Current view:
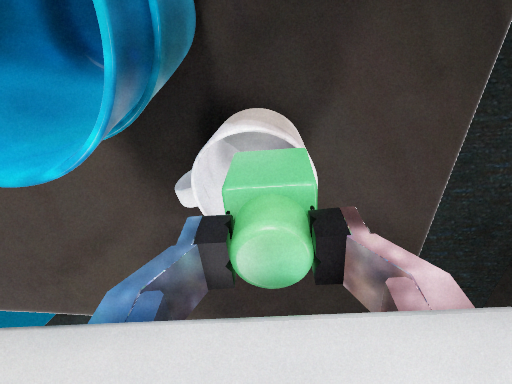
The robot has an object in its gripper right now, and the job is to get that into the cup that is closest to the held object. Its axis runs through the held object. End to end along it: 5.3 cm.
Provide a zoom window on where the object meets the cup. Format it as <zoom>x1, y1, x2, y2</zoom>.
<zoom>140, 30, 440, 330</zoom>
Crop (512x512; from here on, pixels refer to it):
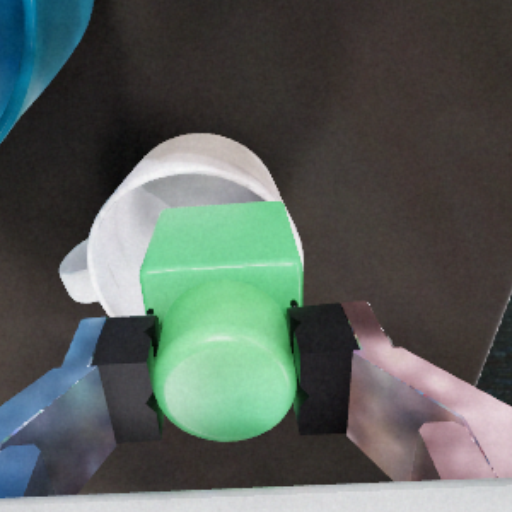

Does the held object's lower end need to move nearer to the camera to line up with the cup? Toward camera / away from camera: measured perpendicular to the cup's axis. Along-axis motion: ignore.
No

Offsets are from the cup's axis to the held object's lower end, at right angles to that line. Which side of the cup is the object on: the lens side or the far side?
the lens side

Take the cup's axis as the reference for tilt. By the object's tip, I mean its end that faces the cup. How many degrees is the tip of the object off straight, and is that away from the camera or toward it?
4.5°, away from the camera

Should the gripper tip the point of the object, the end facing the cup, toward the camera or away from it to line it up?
Toward the camera
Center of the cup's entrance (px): (192, 272)
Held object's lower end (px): (225, 259)
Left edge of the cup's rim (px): (90, 263)
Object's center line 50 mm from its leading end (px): (223, 383)
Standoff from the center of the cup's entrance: 8.2 mm
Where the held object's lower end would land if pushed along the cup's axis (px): (225, 244)
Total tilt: 4.5°
